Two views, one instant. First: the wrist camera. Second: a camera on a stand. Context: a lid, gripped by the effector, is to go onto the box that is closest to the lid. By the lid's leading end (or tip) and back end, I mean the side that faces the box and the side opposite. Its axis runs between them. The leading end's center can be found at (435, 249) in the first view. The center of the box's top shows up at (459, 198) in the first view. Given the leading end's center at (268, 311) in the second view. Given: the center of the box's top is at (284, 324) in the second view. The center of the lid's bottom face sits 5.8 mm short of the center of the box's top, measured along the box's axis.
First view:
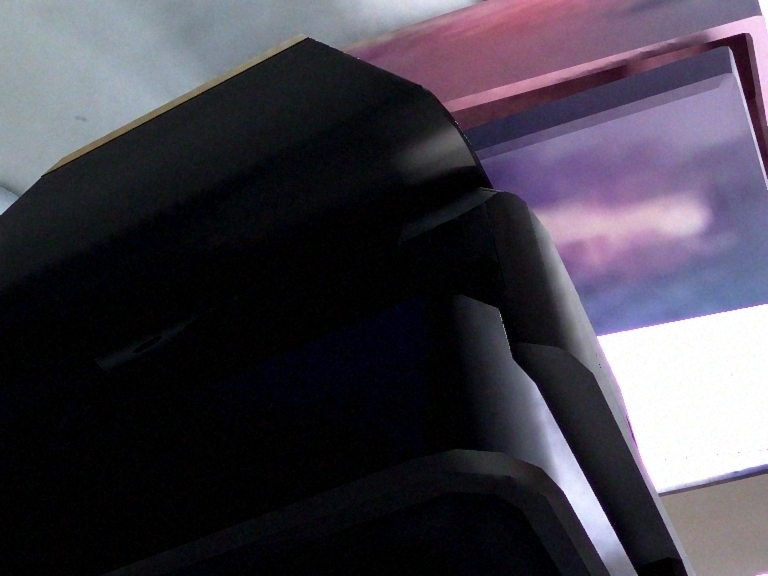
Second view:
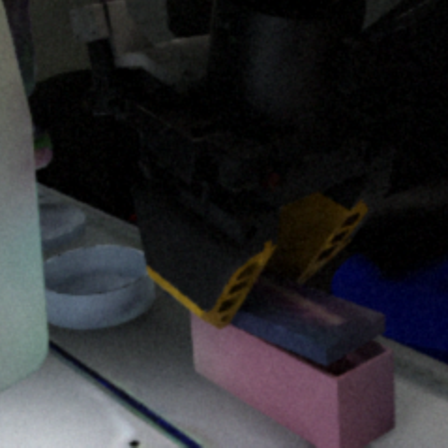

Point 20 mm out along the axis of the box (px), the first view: (439, 279)
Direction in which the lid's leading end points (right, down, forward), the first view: [0.22, -0.65, 0.73]
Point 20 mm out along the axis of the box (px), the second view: (282, 281)
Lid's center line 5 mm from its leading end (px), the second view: (267, 301)
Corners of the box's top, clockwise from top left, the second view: (187, 301), (243, 279), (396, 350), (336, 381)
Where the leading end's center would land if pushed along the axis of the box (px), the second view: (268, 324)
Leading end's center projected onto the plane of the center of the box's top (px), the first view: (440, 227)

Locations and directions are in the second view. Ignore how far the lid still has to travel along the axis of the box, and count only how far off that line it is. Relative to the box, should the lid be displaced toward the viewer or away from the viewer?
Toward the viewer

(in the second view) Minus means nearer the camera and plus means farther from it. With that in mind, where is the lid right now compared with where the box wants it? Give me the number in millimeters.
+0.6 mm

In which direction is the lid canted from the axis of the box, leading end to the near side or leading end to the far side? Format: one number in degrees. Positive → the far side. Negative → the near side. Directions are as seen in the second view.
-0.6

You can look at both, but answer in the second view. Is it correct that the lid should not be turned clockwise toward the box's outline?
No

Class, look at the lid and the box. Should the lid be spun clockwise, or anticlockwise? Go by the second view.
clockwise

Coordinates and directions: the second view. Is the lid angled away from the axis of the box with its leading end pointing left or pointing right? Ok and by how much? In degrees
0.5° right
